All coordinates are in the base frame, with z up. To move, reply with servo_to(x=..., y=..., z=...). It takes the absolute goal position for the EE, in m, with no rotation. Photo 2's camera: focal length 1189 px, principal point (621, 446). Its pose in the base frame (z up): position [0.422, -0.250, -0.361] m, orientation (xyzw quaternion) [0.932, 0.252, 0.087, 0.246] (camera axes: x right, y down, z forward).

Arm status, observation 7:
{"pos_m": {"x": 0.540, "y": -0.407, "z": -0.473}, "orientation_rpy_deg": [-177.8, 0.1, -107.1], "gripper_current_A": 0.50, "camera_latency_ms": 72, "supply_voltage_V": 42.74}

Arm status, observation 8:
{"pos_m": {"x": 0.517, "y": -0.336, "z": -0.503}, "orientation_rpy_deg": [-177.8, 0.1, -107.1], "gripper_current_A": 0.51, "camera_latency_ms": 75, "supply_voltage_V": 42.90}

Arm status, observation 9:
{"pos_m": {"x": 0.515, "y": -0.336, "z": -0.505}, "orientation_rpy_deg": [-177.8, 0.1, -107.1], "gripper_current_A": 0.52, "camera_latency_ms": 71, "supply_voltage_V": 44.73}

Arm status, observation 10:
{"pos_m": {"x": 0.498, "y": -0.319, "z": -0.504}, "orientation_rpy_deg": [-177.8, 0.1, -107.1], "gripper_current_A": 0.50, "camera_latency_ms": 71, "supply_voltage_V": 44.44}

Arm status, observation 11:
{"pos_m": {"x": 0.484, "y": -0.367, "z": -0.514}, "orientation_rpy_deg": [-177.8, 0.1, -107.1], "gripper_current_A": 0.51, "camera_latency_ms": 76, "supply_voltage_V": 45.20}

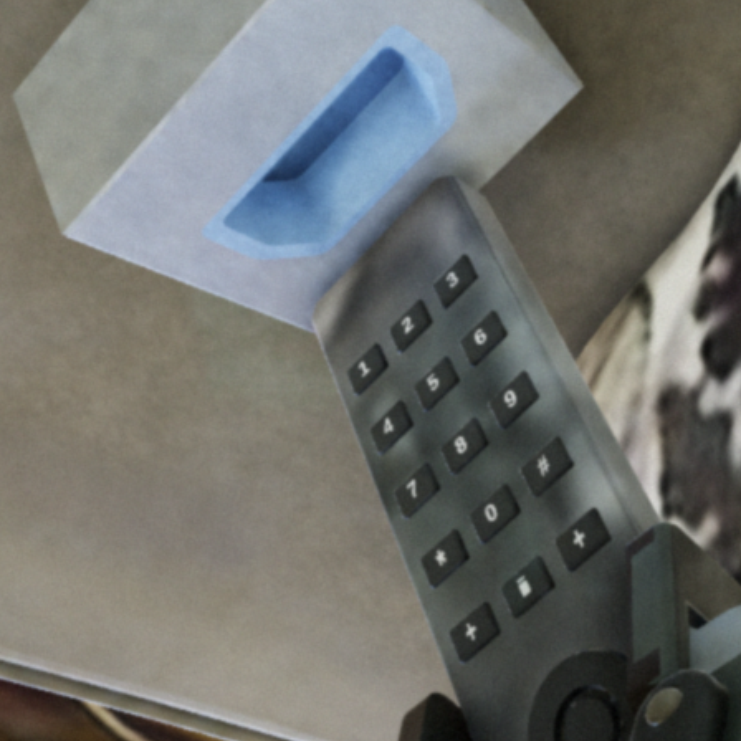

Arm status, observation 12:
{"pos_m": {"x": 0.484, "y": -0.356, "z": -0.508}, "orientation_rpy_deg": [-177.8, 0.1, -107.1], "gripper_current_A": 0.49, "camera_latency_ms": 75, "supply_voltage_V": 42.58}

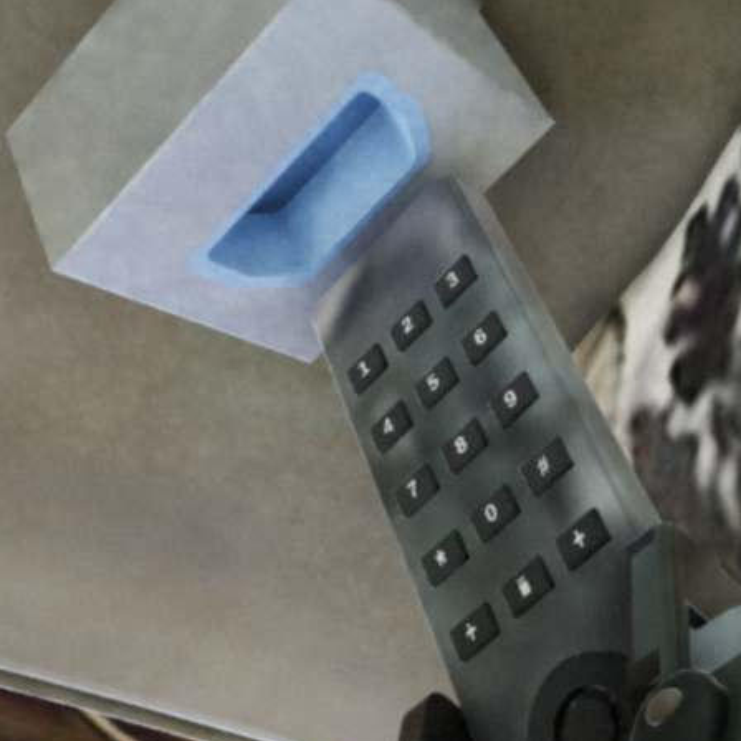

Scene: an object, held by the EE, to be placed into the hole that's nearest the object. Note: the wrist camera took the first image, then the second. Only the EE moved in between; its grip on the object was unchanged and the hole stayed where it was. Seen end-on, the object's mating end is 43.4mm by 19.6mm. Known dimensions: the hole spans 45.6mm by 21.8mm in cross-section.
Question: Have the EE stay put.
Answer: servo_to(x=0.484, y=-0.356, z=-0.508)
